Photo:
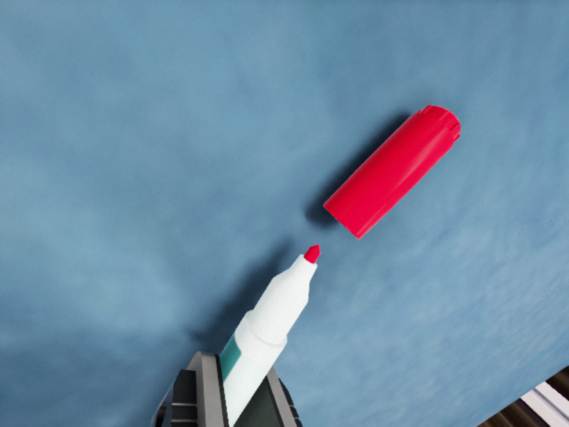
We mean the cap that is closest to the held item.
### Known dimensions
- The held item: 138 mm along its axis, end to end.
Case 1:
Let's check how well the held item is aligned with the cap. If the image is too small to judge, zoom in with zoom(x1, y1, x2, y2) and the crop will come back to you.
zoom(230, 170, 390, 330)
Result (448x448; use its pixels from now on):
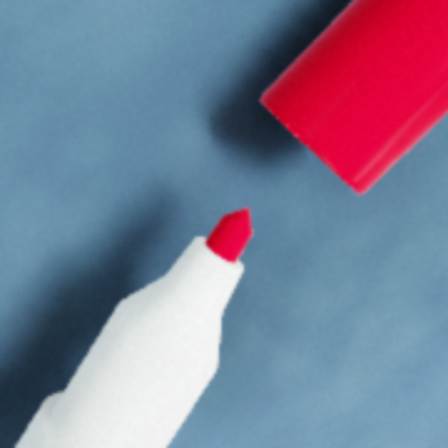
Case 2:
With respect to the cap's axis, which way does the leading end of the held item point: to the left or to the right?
left
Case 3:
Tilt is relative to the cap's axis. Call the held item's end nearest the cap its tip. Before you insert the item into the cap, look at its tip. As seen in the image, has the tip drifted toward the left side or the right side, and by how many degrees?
The left side, 12.1 degrees
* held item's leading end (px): (248, 207)
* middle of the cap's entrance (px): (308, 147)
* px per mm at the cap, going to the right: 8.3
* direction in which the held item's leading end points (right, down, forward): [0.52, -0.85, -0.09]
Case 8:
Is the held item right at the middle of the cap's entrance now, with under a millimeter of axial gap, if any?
no
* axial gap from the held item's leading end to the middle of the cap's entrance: 10.0 mm
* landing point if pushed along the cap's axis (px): (308, 147)
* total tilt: 12.1 degrees
